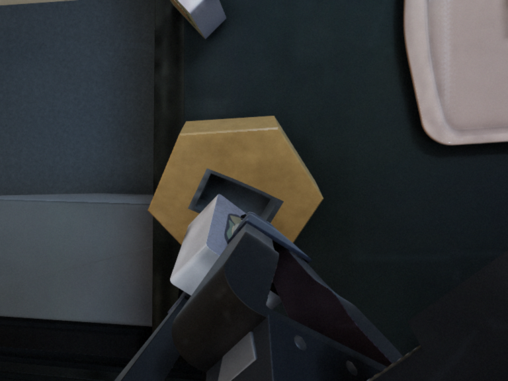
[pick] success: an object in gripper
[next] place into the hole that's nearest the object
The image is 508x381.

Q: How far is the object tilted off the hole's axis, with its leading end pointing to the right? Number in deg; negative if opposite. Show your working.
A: Leading end at (235, 231)
10 mm back along its center line: (234, 245)
If it were straight, that would be at (235, 245)
The difference has a component of 1.3 px to the left
At about 2.35 px/mm, that's 1.3 / 2.35 = 0.6 mm
Its tail end leans asin(0.6 / 10) = 3° that way, so its leading end points to the right
=> 3
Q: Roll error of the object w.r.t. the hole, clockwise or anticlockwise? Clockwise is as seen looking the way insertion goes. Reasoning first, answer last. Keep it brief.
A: Across its leading end, its midline runs from (203, 208) to (265, 253)
Matched to the hole, that would run from (198, 215) to (271, 246)
So it's rolled about 15° clockwise
=> clockwise
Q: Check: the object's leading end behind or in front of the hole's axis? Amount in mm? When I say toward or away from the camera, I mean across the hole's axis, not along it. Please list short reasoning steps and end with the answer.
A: Leading end at (235, 231), hole at (235, 205)
Gap along the axis ≈ 27.8 mm
Pushed straight in, it lands at (236, 201)
Its miss has a component of 3.7 px toward the viewer
Scale that way ≈ 1.63 px/mm
Offset = 3.7 / 1.63 = 2.3 mm
=> 2.3 mm in front
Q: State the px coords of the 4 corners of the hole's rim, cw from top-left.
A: (211, 172), (278, 201), (257, 234), (193, 208)
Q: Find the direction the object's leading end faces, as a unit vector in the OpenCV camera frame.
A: [0.02, -0.47, 0.88]
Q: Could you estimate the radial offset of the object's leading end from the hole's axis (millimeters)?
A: 2.3
